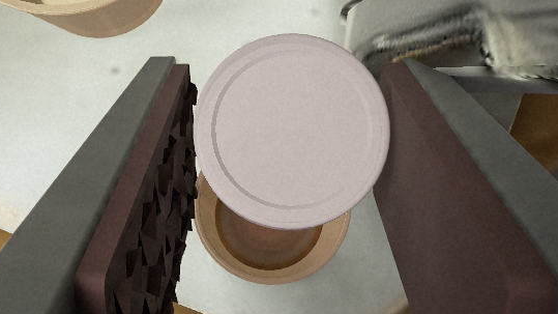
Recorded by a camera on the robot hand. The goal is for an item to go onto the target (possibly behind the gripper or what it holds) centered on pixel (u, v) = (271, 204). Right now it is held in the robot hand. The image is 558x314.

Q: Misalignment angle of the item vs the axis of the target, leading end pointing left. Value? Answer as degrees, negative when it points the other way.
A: -0.2
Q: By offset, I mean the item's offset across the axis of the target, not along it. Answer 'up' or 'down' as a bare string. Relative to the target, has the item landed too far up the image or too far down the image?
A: up
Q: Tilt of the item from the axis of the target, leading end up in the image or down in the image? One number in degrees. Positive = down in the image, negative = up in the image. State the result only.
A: -0.3
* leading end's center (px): [289, 136]
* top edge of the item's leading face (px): [289, 44]
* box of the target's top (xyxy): [192, 125, 351, 285]
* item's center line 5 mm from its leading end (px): [291, 130]
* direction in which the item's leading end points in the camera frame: [0.01, 0.08, 1.00]
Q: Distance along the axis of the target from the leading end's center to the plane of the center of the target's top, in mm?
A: Unclear from nearly end-on: roughly 0 to 11 mm. A look from the side would settle it.
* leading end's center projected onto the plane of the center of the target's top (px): [287, 143]
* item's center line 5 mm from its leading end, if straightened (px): [291, 129]
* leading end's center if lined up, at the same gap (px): [273, 201]
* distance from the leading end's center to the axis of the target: 8.5 mm
